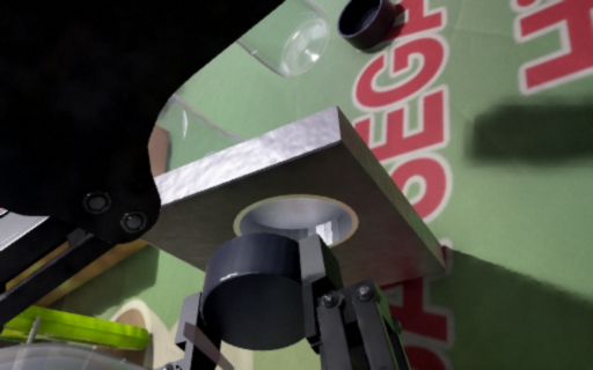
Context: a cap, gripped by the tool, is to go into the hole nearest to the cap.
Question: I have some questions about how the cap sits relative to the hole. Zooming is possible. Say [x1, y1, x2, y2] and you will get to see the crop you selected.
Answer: [70, 70, 370, 370]
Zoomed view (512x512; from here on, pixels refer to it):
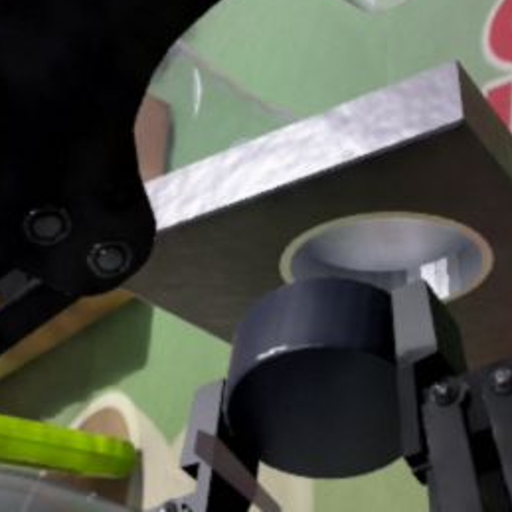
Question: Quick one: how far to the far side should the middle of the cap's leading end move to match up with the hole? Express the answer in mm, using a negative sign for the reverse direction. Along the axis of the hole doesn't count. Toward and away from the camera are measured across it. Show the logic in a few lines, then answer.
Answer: Leading end at (330, 350), hole at (386, 267)
Gap along the axis ≈ 24.7 mm
Pushed straight in, it lands at (330, 247)
Its miss has a component of 21.7 px to the near side
Scale that way ≈ 2.08 px/mm
Offset = 21.7 / 2.08 = 10.4 mm
Answer: +10.4
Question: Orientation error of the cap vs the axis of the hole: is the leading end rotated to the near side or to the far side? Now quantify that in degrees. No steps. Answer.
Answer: 22° to the far side
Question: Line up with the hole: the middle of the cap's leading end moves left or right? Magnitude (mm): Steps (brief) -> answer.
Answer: Leading end at (330, 350), hole at (386, 267)
Gap along the axis ≈ 24.7 mm
Pushed straight in, it lands at (330, 247)
Its miss has a component of 56.0 px left
Scale that way ≈ 4.33 px/mm
Offset = 56.0 / 4.33 = 12.9 mm
Answer: 12.9 mm right
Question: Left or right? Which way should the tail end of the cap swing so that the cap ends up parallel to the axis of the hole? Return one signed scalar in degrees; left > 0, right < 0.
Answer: -1
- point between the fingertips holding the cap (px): (322, 365)
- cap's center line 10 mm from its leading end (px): (328, 386)
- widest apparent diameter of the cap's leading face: 192 px
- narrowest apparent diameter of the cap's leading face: 137 px
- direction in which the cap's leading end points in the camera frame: [-0.02, -0.57, 0.82]
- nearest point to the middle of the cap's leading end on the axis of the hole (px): (390, 366)
